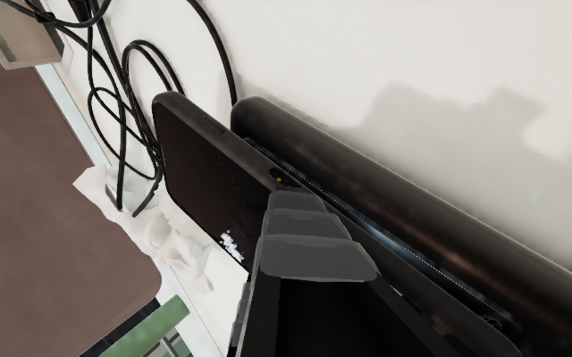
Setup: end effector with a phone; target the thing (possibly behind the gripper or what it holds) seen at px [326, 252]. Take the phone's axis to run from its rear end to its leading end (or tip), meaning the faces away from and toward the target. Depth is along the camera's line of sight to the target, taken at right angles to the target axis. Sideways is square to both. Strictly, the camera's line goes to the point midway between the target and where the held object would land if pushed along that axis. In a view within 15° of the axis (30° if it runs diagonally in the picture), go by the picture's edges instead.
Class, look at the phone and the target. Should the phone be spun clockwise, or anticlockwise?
anticlockwise

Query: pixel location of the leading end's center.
(284, 237)

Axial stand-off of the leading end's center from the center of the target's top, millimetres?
7.1 mm
